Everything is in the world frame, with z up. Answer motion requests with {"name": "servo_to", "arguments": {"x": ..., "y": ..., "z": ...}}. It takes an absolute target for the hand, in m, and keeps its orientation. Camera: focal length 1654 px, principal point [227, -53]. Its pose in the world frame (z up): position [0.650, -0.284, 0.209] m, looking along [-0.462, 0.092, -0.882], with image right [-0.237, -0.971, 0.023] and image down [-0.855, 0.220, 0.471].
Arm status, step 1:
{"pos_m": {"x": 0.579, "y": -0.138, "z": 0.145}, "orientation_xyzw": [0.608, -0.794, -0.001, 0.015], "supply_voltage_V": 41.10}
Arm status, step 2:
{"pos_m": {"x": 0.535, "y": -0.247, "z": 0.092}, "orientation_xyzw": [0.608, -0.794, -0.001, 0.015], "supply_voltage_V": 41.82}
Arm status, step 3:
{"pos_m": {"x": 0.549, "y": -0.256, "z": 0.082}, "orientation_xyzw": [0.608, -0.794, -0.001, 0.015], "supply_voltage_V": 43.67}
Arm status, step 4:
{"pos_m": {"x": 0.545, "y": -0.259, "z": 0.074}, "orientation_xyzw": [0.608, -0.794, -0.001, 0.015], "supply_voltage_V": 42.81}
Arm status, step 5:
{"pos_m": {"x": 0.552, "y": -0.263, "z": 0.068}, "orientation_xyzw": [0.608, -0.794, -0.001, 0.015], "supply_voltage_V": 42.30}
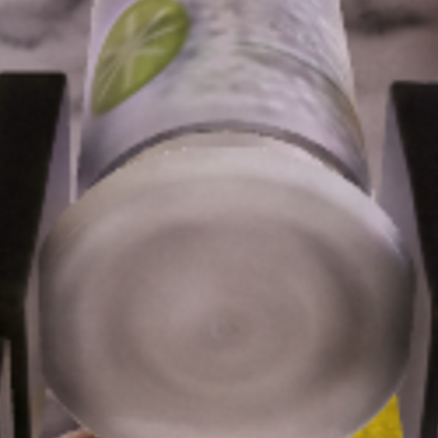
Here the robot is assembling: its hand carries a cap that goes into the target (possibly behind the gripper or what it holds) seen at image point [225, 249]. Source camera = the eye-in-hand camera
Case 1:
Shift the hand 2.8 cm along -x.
{"name": "servo_to", "arguments": {"x": 0.524, "y": -0.263, "z": 0.068}}
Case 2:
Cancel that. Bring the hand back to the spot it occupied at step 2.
{"name": "servo_to", "arguments": {"x": 0.535, "y": -0.247, "z": 0.092}}
